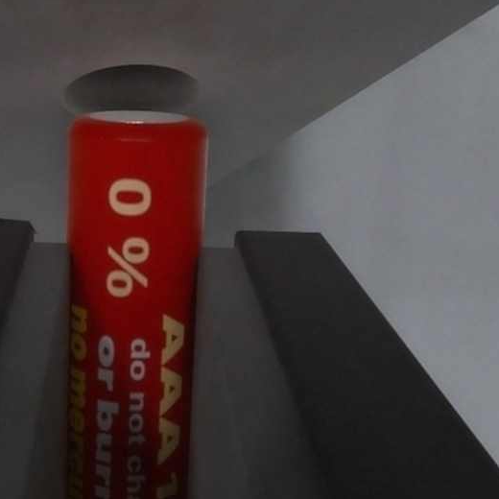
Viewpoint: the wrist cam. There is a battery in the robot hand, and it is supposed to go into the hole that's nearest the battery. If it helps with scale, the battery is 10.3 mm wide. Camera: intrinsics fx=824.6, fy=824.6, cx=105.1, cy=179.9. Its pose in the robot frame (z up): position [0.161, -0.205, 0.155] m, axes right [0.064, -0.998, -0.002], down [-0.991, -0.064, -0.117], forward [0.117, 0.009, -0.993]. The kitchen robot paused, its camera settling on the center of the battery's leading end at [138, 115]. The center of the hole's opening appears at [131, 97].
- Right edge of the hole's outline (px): [201, 93]
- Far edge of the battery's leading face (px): [141, 109]
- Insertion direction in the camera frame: [-0.04, -0.94, 0.34]
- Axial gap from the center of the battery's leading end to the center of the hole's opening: 3 mm
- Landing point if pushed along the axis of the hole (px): [136, 80]
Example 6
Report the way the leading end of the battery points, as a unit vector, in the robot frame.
[0.95, 0.04, 0.30]
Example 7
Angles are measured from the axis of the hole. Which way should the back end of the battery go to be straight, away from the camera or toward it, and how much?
Toward the camera, 30 degrees.
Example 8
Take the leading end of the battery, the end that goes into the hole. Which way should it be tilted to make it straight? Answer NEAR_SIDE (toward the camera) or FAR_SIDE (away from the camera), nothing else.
FAR_SIDE
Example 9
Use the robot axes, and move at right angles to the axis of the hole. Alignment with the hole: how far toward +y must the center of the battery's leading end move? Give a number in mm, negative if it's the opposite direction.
0
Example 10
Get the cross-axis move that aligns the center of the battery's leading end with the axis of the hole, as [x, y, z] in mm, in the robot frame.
[-0.7, 0.2, -2.9]
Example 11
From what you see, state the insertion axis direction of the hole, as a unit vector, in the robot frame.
[0.97, 0.10, -0.23]
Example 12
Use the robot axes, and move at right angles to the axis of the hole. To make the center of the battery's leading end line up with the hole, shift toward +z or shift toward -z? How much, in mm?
-z, 3 mm
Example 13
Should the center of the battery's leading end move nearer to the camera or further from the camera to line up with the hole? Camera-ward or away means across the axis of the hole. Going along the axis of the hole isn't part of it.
Further
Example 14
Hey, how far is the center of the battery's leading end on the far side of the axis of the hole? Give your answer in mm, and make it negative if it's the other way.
-3
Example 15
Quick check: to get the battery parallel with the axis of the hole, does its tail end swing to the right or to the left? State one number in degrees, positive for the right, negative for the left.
5
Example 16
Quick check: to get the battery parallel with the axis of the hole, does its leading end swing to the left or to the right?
Left
